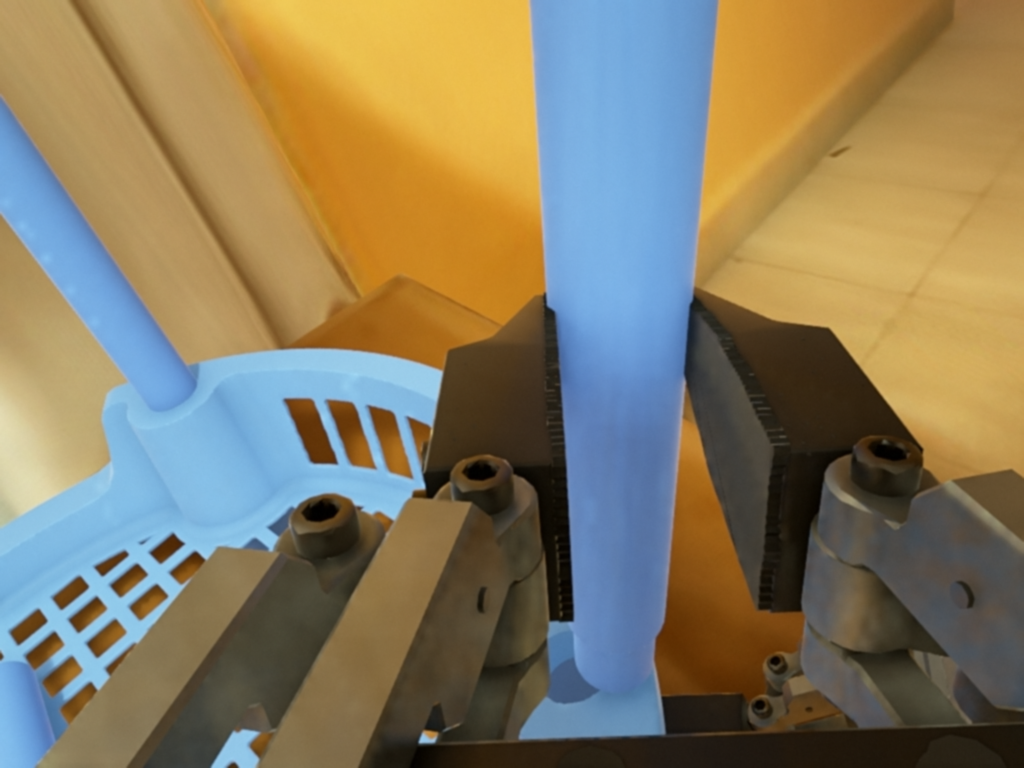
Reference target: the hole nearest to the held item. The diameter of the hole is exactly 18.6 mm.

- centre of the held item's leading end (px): (613, 658)
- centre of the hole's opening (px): (570, 665)
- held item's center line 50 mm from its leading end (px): (615, 520)
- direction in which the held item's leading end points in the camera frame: [0.08, 0.75, 0.66]
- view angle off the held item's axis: 30°
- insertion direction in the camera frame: [0.26, 0.73, 0.63]
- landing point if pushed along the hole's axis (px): (616, 664)
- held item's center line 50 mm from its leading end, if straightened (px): (566, 522)
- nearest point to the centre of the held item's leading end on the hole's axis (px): (567, 659)
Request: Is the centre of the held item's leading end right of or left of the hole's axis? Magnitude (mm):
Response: right, 10.1 mm
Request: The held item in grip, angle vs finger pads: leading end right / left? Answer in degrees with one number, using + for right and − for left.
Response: 0
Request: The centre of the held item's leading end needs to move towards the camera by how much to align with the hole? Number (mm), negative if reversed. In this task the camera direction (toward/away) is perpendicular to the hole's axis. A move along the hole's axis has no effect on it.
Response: -4.1
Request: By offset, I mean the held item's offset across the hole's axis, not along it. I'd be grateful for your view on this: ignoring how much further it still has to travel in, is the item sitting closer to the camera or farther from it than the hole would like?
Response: closer
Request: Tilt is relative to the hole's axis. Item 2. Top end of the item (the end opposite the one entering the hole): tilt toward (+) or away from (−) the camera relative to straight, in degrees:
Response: 4°
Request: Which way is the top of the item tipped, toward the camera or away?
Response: toward
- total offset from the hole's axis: 10.9 mm
